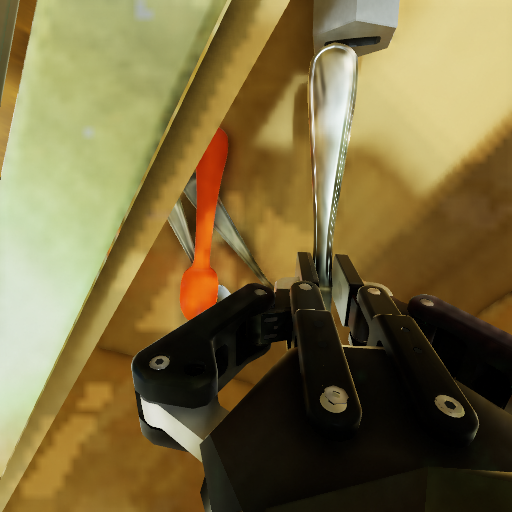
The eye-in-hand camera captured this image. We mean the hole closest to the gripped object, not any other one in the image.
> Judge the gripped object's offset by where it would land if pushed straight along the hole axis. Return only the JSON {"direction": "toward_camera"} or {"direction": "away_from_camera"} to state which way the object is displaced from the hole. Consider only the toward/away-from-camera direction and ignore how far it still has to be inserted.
{"direction": "toward_camera"}
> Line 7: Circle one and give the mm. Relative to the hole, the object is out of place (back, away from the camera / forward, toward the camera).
Forward, toward the camera, 7.5 mm
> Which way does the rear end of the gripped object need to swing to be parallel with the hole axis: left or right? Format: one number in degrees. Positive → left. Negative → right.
-1
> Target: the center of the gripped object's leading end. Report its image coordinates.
[334, 45]
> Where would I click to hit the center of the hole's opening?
[351, 42]
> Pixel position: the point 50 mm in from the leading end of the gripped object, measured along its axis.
[328, 158]
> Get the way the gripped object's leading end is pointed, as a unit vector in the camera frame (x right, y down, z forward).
[0.01, -0.98, -0.22]
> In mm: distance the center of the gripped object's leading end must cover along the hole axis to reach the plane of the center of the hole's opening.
3.2 mm
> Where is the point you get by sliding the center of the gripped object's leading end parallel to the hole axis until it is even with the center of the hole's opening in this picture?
[335, 37]
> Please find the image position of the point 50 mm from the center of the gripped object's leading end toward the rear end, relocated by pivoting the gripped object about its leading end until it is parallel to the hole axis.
[329, 158]
